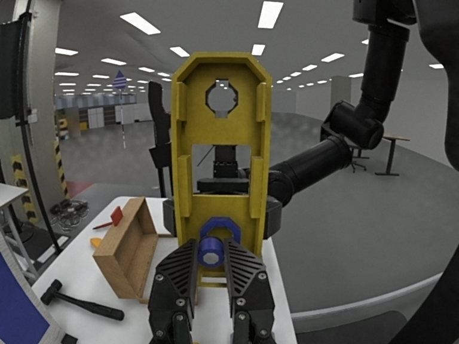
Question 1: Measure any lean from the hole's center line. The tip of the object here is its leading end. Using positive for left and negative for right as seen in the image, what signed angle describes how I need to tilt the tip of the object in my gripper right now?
-5°
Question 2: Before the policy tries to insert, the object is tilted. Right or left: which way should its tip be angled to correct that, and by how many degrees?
Right, 5 degrees
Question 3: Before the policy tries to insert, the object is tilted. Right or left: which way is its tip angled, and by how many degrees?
Left, 5 degrees
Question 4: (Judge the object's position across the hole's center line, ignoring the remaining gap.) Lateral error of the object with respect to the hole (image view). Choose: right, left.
Left
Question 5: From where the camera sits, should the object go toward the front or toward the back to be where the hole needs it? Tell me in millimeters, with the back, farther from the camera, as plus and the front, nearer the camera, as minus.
-4.6 mm
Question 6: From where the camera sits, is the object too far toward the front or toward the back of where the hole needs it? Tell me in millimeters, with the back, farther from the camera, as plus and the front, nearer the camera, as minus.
+4.6 mm
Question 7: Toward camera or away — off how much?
4.6 mm away from the camera.
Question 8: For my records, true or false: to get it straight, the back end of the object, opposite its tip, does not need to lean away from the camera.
True
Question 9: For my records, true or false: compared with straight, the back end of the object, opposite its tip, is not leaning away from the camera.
False
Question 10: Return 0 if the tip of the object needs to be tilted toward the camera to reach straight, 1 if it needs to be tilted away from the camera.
1
